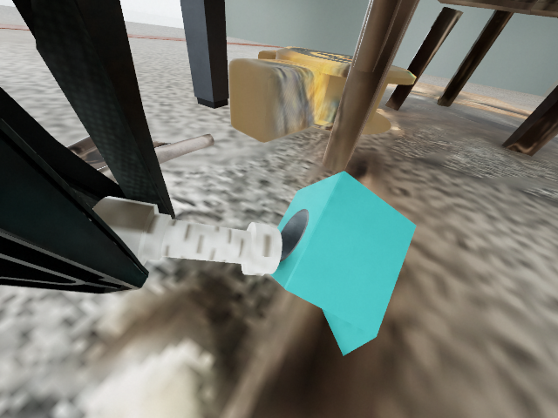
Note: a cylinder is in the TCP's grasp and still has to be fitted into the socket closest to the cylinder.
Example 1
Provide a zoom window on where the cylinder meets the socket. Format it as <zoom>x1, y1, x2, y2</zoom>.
<zoom>110, 100, 390, 380</zoom>
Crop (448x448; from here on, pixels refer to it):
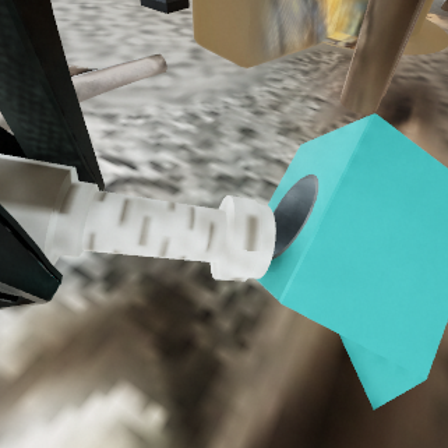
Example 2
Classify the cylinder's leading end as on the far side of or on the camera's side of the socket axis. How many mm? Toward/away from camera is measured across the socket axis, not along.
6.9 mm to the camera's side
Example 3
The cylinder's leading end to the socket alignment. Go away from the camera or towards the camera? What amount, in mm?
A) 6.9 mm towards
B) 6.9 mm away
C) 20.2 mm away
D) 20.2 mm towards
B
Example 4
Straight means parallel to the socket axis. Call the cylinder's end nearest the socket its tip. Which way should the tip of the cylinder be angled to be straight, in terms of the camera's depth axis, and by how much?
Toward the camera, 7°
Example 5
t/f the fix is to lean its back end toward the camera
false
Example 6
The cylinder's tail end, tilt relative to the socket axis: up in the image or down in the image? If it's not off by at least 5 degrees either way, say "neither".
down
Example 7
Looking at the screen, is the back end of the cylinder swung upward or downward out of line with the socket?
downward
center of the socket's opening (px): (288, 215)
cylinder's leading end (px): (262, 241)
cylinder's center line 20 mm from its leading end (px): (175, 230)
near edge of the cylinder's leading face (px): (276, 250)
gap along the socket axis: 5.0 mm
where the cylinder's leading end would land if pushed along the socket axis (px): (279, 250)
